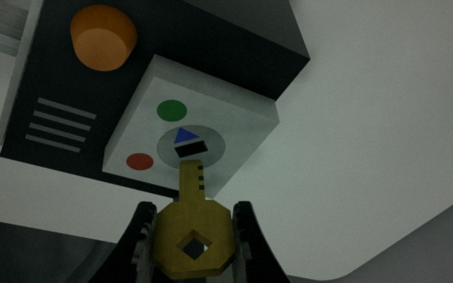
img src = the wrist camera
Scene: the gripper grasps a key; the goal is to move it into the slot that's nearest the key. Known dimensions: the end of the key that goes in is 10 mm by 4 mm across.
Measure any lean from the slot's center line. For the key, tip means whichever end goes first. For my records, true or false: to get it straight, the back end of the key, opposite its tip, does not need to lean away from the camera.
False
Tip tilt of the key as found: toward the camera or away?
As found, the tip is tilted 6° away from the camera.
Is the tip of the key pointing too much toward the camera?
No
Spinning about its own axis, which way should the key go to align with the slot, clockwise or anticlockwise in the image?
It should go anticlockwise.
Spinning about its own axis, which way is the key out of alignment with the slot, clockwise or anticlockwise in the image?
It's out clockwise.
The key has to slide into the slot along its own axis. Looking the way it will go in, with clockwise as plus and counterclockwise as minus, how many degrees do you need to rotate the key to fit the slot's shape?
-16°
